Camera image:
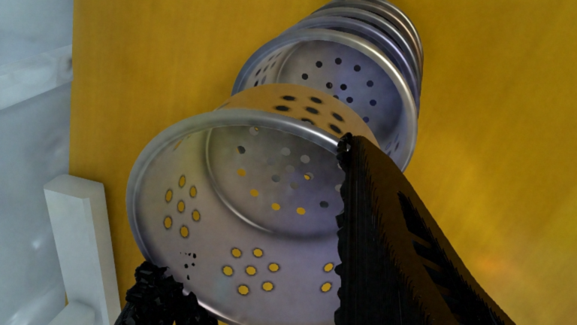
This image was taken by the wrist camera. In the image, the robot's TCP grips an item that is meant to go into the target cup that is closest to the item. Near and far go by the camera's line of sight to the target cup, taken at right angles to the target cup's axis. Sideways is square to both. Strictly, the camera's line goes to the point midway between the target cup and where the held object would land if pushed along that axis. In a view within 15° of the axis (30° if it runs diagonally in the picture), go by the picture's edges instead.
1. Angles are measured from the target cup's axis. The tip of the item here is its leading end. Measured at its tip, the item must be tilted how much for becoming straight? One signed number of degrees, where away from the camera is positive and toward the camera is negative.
+3°
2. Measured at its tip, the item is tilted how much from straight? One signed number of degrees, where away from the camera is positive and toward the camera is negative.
-3°
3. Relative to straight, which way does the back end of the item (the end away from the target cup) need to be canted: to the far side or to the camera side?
Camera side
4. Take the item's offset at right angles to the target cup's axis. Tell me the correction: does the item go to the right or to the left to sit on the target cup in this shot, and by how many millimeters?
To the right, 0.8 millimeters
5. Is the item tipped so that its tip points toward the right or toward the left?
Its tip points toward the left.
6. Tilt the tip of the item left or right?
Right
